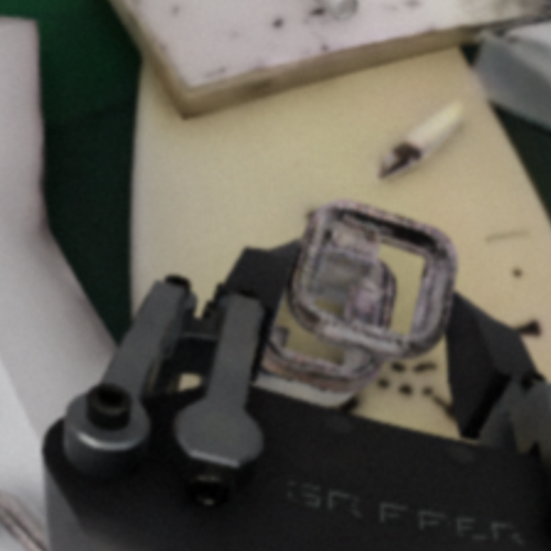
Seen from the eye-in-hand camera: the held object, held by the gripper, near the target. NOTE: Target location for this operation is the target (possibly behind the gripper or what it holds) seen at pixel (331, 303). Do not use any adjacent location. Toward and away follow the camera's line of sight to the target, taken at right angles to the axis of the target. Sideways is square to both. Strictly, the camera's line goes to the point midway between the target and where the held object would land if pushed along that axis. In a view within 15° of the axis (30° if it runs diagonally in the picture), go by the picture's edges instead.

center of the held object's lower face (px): (370, 284)
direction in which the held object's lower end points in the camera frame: [-0.25, 0.47, 0.85]
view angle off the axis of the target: 31°
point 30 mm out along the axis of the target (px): (354, 252)
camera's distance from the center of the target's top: 18.0 cm
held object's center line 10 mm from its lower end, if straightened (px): (379, 267)
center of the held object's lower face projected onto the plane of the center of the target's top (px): (362, 298)
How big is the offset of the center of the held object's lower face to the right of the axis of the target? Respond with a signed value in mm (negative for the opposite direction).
+8
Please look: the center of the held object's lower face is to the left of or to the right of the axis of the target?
right
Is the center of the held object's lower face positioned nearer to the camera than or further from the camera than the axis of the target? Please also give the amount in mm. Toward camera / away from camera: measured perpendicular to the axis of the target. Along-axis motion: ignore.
7 mm further
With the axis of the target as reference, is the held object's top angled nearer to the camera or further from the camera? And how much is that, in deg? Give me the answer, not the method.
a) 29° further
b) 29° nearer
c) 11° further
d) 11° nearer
d
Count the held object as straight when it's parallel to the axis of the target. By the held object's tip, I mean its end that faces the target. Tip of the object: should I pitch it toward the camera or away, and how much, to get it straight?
Toward, 11°
